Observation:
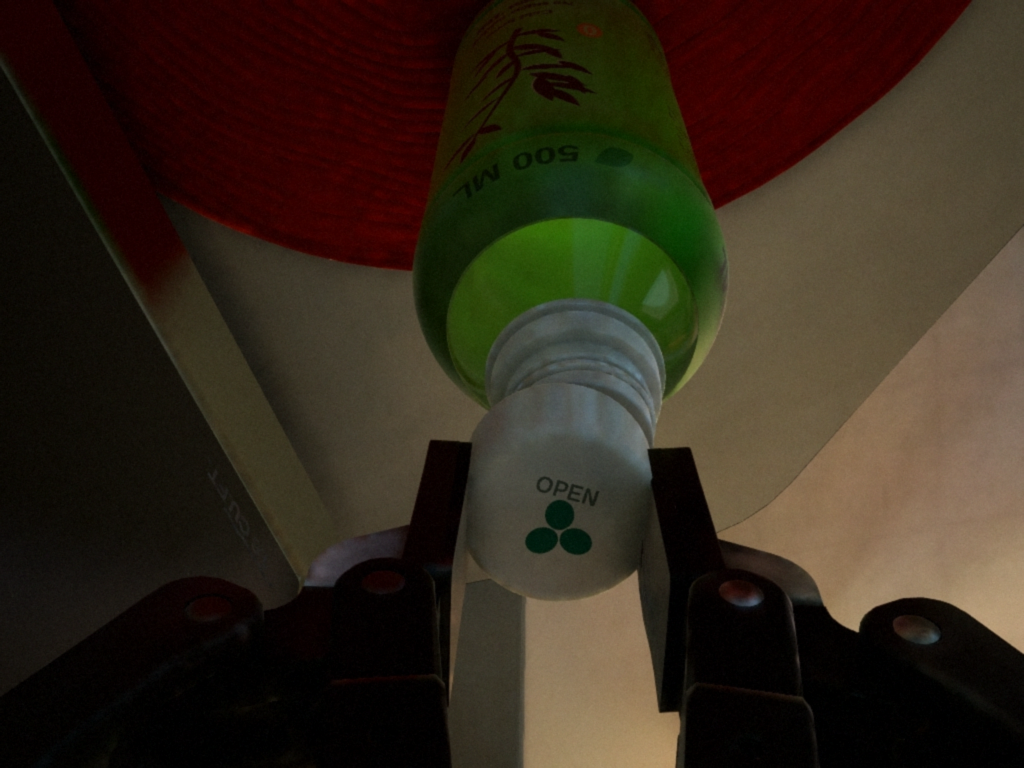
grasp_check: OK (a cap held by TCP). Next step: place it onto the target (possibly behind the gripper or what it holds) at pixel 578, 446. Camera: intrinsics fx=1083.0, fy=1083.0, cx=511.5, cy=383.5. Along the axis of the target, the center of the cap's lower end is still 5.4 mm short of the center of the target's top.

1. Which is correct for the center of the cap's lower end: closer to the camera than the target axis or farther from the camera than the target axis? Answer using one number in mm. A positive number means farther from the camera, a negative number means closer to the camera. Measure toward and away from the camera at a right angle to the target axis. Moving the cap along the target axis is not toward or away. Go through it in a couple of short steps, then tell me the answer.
Leading end at [557, 466], target at [578, 446]
Gap along the axis ≈ 5.4 mm
Pushed straight on, it lands at [557, 446]
Its miss has a component of 0.1 px farther from the camera
Scale that way ≈ 4.93 px/mm
Offset = 0.1 / 4.93 = 0.0 mm
So: 0.0
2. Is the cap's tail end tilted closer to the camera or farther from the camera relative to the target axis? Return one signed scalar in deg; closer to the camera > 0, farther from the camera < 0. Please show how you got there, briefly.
If it were straight, the cap would be seen about 37° from end-on
It's seen about 27° from end-on
Its tail end leans 37 - 27 = 10° closer to the camera, so its leading end points farther from the camera
So: 10
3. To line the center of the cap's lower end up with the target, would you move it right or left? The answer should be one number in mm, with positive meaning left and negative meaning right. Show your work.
Leading end at [557, 466], target at [578, 446]
Gap along the axis ≈ 5.4 mm
Pushed straight on, it lands at [557, 446]
Its miss has a component of 20.9 px left
Scale that way ≈ 6.07 px/mm
Offset = 20.9 / 6.07 = 3.4 mm
So: -3.4
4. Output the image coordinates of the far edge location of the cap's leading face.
[561, 547]
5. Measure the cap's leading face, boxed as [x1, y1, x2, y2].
[465, 380, 651, 547]
